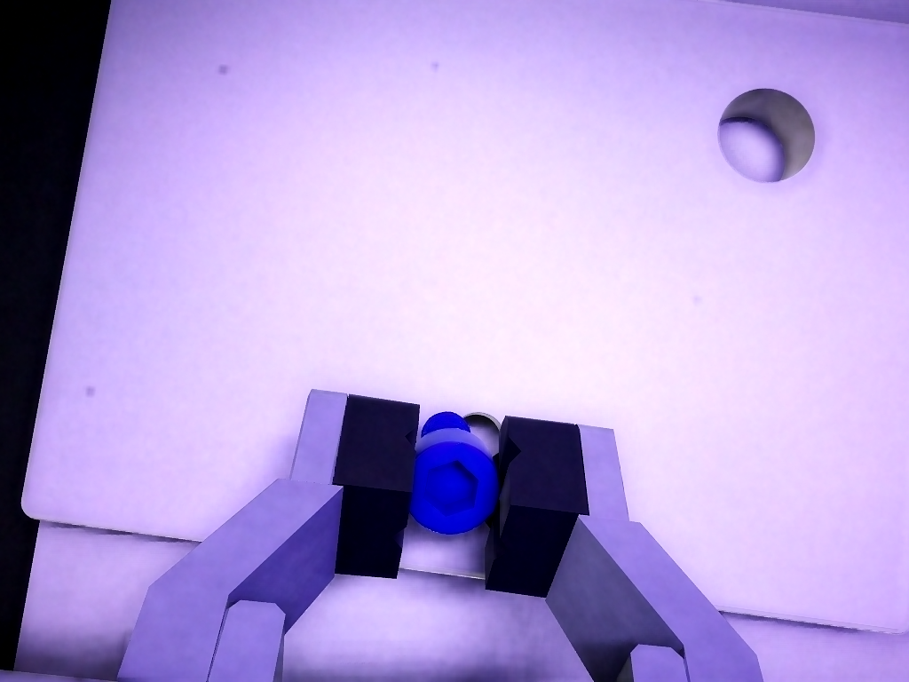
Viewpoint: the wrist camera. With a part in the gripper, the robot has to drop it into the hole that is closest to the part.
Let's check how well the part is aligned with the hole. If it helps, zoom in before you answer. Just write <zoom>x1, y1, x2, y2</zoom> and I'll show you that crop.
<zoom>320, 350, 550, 580</zoom>
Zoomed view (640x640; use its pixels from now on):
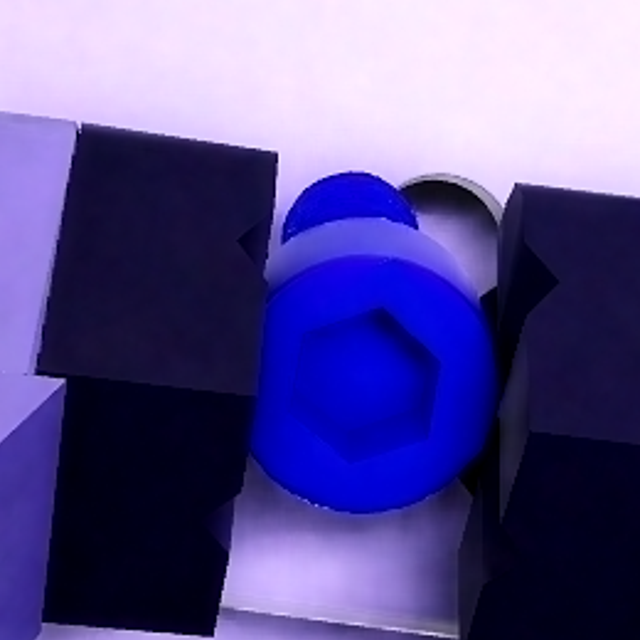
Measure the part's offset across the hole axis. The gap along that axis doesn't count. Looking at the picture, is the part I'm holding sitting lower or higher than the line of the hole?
higher
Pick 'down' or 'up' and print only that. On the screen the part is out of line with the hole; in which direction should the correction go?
down
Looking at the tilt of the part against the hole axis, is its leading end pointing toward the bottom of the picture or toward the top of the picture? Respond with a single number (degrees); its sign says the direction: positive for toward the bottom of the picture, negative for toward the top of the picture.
-14
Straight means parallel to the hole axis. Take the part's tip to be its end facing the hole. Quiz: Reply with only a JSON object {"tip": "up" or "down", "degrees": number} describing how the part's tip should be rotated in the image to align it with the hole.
{"tip": "down", "degrees": 14}
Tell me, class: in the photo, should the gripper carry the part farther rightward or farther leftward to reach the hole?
It should carry it farther rightward.
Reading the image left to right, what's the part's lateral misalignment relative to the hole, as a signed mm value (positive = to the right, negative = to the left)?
-5.4 mm
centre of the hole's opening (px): x=440, y=249
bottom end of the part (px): x=350, y=239
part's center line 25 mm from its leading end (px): x=367, y=362
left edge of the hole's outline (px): x=365, y=249
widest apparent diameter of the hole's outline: 150 px
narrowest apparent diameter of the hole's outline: 146 px
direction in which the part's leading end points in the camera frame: [-0.04, -0.13, 0.99]
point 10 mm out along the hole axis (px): x=444, y=251
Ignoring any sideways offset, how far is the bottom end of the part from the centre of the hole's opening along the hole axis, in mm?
Unclear from nearly end-on: roughly 0 to 14 mm. A look from the side would help.
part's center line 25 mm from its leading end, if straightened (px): x=345, y=241
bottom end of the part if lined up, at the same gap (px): x=441, y=250
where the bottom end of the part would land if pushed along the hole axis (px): x=351, y=238
